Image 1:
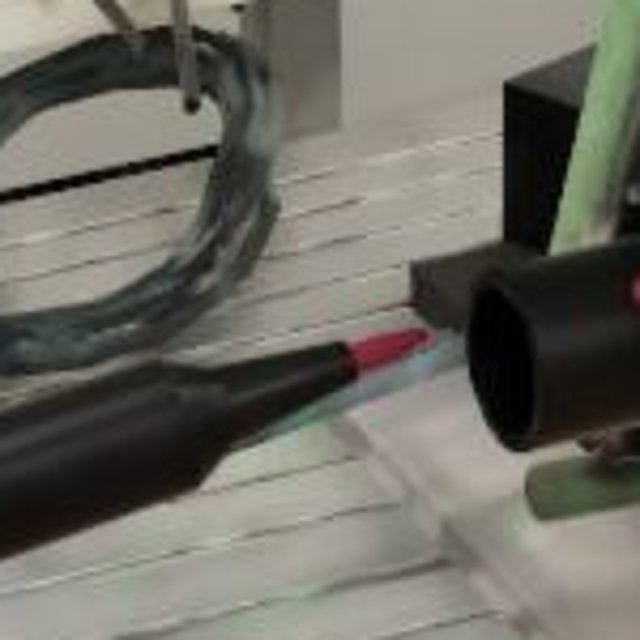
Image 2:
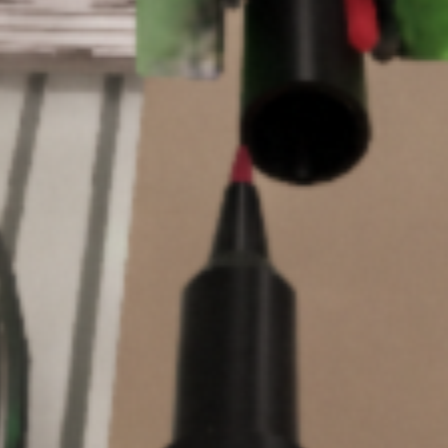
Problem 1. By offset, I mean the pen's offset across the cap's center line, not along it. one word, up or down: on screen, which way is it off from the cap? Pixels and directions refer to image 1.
up
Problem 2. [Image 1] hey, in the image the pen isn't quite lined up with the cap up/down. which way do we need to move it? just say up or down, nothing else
down
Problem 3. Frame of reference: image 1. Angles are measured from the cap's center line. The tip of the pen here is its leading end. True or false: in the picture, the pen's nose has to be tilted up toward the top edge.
False
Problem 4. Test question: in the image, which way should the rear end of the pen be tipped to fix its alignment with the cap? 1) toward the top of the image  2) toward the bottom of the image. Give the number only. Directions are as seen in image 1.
1
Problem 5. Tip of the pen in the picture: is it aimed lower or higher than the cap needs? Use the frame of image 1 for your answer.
higher
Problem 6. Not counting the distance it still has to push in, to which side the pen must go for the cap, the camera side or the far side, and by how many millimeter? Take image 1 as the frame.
To the camera side, 4.3 mm.
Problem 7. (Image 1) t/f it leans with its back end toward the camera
false
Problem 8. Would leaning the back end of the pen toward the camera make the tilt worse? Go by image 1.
No
